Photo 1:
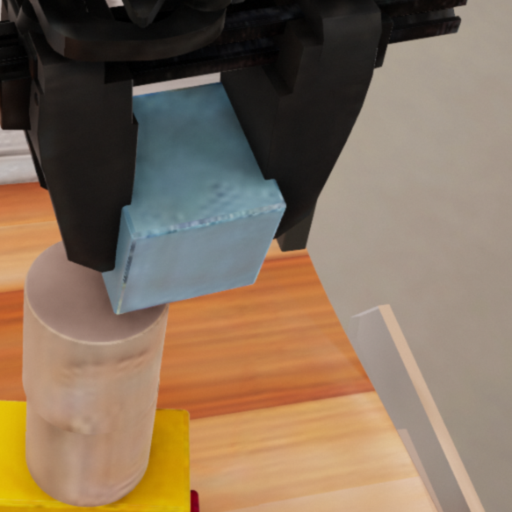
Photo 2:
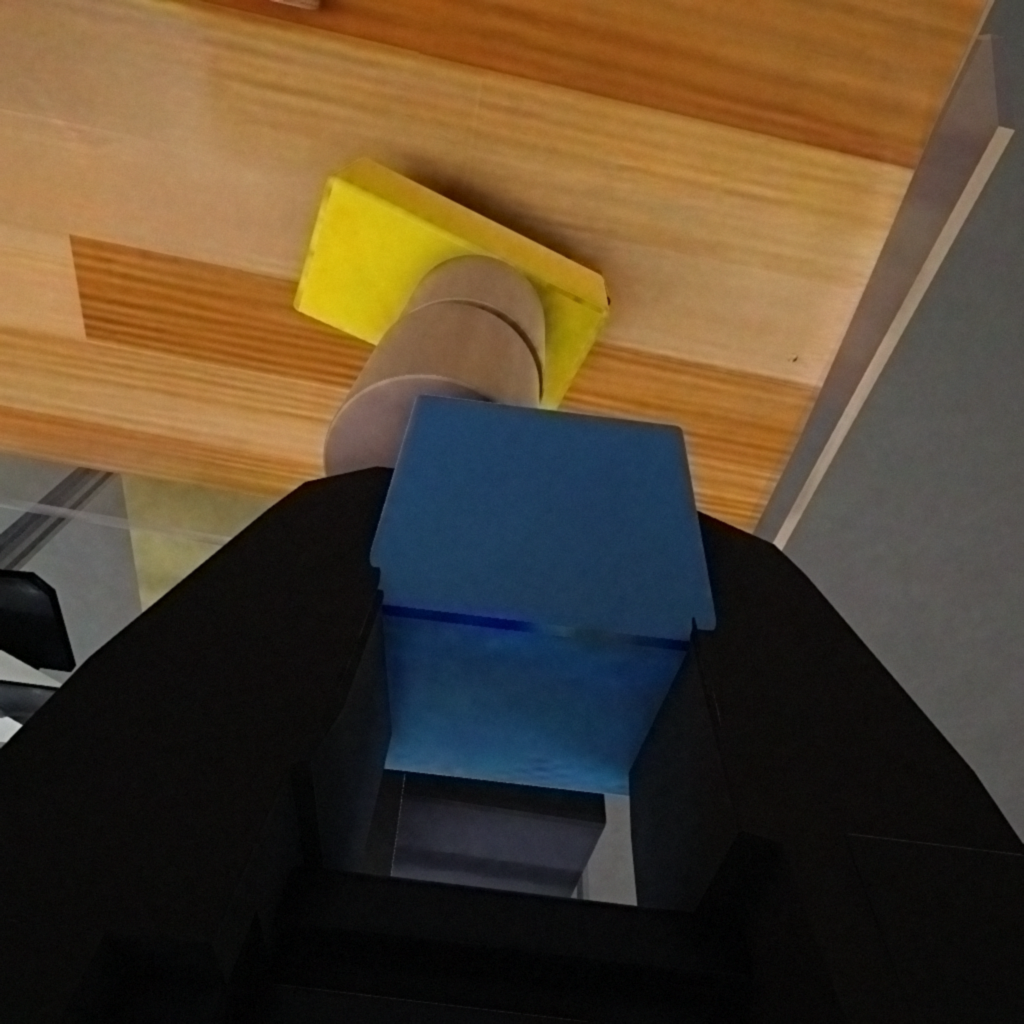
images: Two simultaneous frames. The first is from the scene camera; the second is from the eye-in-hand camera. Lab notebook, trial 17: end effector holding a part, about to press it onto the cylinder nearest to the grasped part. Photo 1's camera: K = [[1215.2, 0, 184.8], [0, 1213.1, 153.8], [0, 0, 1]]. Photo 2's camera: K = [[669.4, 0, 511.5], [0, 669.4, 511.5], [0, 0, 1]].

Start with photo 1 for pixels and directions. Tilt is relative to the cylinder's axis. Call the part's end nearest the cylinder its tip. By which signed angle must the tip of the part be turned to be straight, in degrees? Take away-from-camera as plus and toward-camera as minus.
-11°
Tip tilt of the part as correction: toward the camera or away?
As correction, the tip should be tilted 11° toward the camera.
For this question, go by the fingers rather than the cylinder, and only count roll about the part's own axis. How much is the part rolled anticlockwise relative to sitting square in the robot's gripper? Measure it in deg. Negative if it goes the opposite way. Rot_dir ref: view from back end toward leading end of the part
-1
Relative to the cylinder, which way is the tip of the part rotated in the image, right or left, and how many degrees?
Left, 3 degrees
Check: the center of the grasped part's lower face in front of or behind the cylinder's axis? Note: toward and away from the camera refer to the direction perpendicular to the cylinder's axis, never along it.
behind
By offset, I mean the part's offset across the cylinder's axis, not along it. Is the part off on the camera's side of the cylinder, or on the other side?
the other side
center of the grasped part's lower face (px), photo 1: [163, 236]
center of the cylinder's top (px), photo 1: [97, 285]
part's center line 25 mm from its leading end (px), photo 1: [181, 163]
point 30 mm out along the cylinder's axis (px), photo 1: [106, 176]
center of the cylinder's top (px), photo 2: [429, 477]
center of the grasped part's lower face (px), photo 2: [533, 505]
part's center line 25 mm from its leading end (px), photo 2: [518, 685]
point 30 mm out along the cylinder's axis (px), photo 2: [385, 634]
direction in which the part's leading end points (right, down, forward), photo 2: [0.08, -0.71, 0.70]
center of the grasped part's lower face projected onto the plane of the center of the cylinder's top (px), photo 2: [534, 472]
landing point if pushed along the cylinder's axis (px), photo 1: [159, 263]
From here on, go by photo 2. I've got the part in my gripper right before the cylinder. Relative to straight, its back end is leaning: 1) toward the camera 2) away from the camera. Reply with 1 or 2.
2
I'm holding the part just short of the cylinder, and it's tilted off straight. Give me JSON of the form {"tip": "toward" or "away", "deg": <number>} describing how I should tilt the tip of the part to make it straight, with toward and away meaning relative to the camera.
{"tip": "away", "deg": 11}
